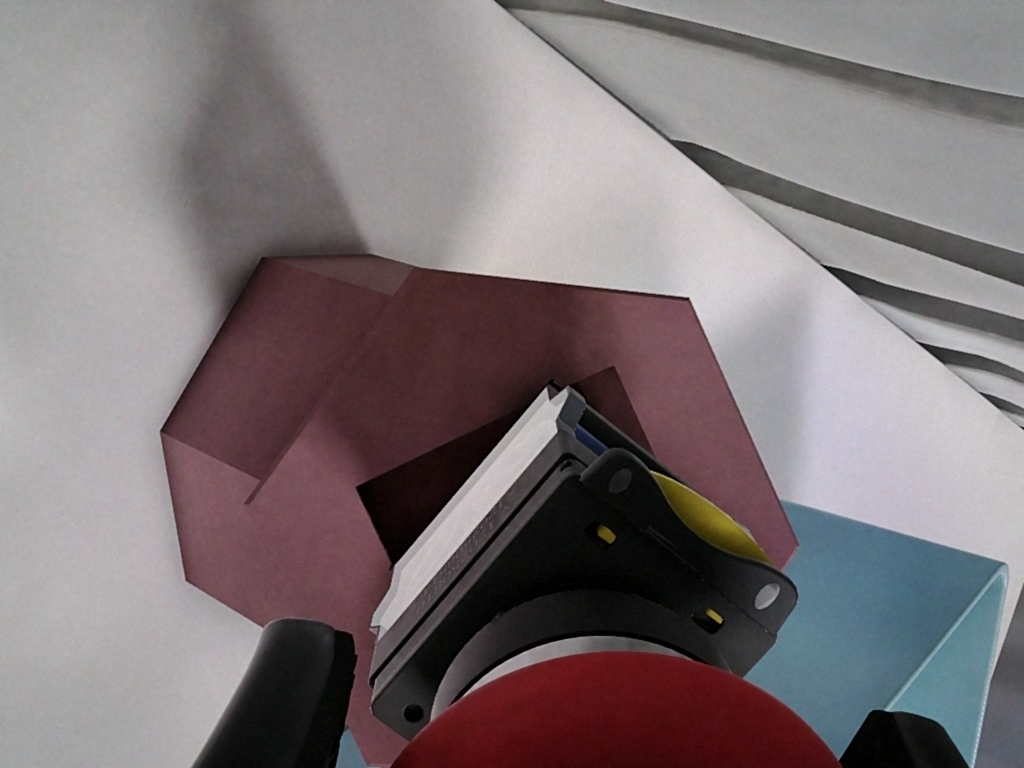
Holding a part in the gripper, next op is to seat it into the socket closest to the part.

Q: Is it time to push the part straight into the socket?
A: No. Swing the part's tail end 8 deg to the right and 14 deg toward the top of the picture, pivoting on its leading end. Roll it 27 deg clockwise, as seen from its tail end. Then guide it straight in.
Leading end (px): (552, 538)
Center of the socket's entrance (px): (533, 526)
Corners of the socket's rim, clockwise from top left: (354, 485), (613, 364), (704, 564), (450, 692)
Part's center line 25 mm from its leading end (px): (565, 618)
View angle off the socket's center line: 12 deg
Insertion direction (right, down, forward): [-0.16, 0.02, 0.99]
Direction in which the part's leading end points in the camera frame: [-0.02, -0.23, 0.97]
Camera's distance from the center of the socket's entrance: 16.7 cm
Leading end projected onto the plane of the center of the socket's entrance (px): (536, 529)
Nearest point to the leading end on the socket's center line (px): (549, 535)
